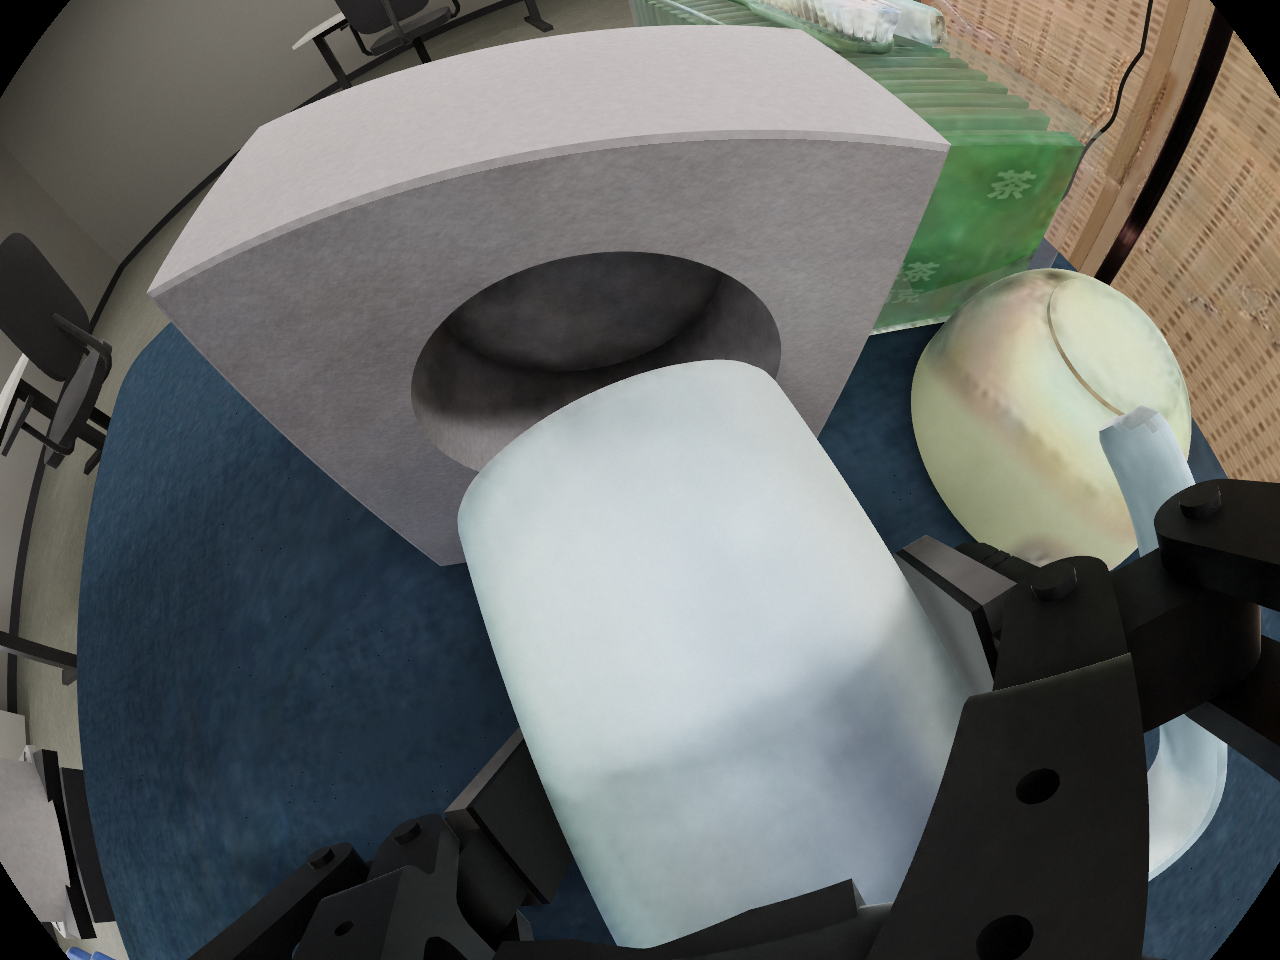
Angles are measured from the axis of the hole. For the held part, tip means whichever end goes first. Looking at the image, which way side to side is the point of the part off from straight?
Left
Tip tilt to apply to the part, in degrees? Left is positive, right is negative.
-14°
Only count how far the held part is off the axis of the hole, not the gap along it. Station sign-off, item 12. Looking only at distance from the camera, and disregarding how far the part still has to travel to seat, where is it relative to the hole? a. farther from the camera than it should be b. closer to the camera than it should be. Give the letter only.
a
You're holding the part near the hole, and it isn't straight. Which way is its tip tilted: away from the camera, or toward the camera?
toward
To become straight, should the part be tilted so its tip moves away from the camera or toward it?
It should be tilted so its tip moves away from the camera.
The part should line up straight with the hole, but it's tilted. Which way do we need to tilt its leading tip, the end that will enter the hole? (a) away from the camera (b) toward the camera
a
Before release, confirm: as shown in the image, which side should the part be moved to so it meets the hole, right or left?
Left
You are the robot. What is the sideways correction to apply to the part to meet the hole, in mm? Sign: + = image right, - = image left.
-1.1 mm
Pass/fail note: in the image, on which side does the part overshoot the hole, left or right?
Right
